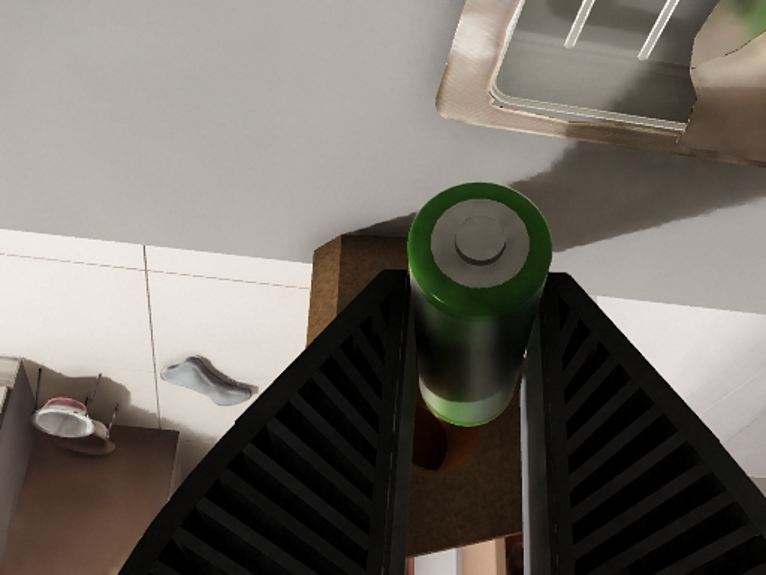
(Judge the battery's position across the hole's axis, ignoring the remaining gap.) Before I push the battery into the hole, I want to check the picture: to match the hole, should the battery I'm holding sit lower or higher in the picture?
lower
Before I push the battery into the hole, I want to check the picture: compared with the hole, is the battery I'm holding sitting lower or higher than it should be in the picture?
higher
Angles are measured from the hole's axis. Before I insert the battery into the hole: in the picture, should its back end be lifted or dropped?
Dropped
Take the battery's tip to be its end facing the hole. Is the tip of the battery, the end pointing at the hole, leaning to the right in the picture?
Yes
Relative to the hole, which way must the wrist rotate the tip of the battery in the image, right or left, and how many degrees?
Left, 10 degrees
